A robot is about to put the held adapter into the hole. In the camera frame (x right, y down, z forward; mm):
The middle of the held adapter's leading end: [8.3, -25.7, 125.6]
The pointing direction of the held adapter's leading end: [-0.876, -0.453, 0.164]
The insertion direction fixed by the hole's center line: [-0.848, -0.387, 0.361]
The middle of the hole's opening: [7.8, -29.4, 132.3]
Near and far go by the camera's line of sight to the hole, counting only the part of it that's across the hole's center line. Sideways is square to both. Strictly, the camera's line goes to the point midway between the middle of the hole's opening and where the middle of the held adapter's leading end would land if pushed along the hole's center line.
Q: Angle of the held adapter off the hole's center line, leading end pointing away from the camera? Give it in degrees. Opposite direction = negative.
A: -11
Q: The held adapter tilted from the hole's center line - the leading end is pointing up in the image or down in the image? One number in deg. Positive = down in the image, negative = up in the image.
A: -5
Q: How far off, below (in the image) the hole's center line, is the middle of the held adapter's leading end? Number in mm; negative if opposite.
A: +2
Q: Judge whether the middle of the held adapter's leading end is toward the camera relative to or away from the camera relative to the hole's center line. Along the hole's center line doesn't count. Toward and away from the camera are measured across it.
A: toward
